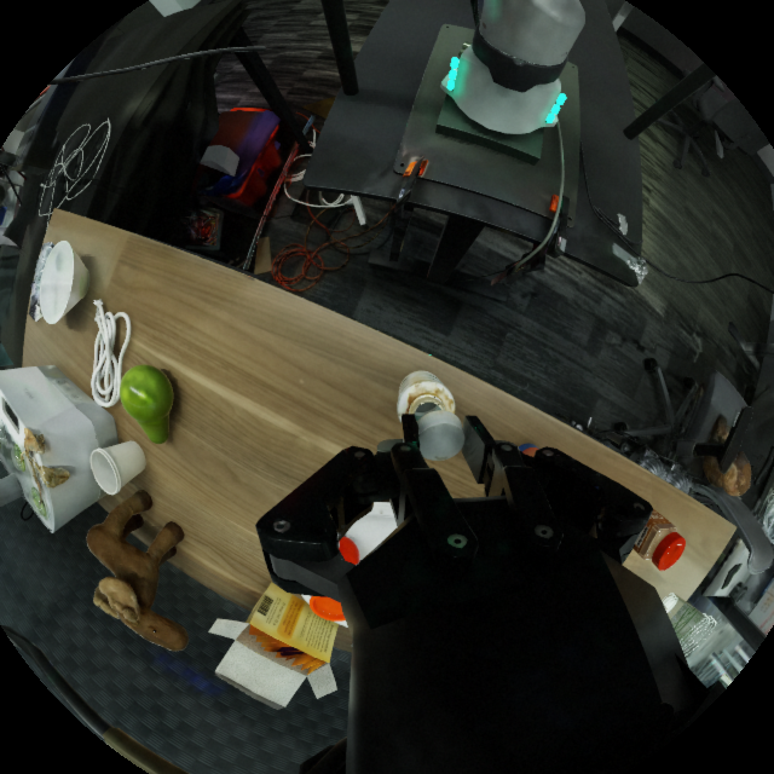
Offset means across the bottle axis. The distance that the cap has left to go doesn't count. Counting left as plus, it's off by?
-2.8 mm
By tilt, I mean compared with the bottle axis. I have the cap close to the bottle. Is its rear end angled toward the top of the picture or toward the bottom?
Bottom
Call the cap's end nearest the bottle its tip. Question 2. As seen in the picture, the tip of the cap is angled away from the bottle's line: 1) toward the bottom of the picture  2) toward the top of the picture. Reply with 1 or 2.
2
